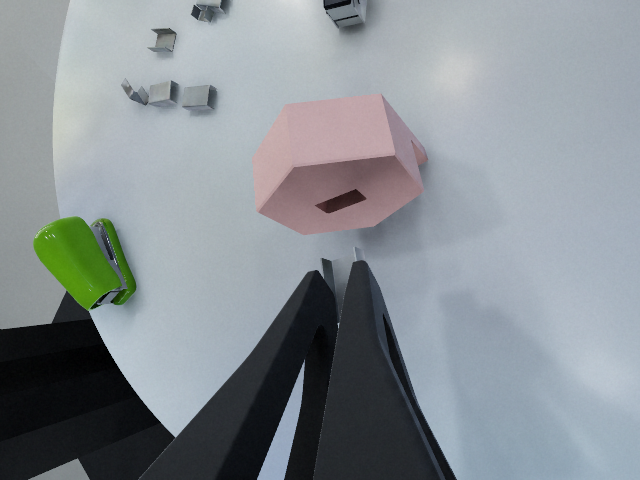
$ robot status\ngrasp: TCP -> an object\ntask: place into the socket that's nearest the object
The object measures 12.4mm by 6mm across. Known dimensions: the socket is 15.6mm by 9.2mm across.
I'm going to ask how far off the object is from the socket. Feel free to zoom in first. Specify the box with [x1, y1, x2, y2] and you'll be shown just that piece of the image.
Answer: [220, 140, 420, 340]
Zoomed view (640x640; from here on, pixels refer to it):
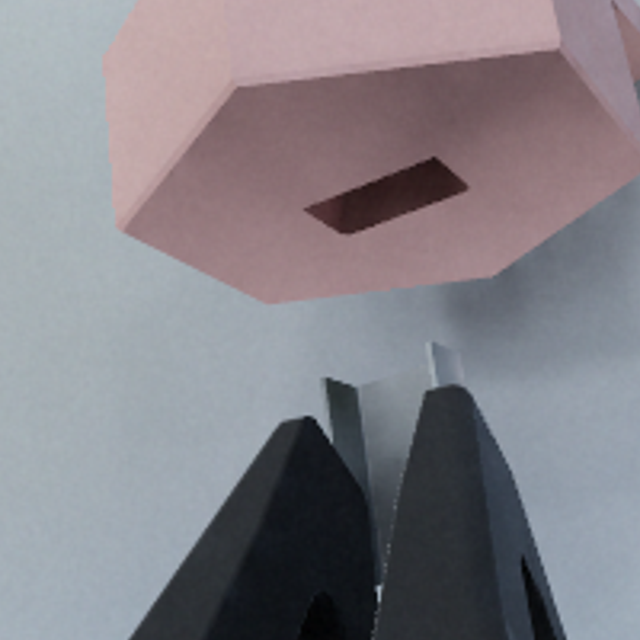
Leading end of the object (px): [391, 366]
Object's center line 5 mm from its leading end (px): [398, 416]
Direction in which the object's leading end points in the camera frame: [-0.12, -0.93, 0.35]
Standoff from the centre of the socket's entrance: 0.0202 m
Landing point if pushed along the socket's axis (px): [360, 179]
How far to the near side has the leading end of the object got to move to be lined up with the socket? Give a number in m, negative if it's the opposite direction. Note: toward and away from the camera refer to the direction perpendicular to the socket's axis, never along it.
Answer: -0.0052
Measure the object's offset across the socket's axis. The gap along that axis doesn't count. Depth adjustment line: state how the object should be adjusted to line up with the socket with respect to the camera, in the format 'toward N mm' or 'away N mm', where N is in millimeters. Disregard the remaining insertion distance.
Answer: away 5.2 mm
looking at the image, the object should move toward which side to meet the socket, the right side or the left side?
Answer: the right side
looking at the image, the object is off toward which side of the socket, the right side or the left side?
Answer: the left side
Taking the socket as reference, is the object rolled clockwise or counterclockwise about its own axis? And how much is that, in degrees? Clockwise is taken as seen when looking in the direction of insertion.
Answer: 5.5 deg counterclockwise
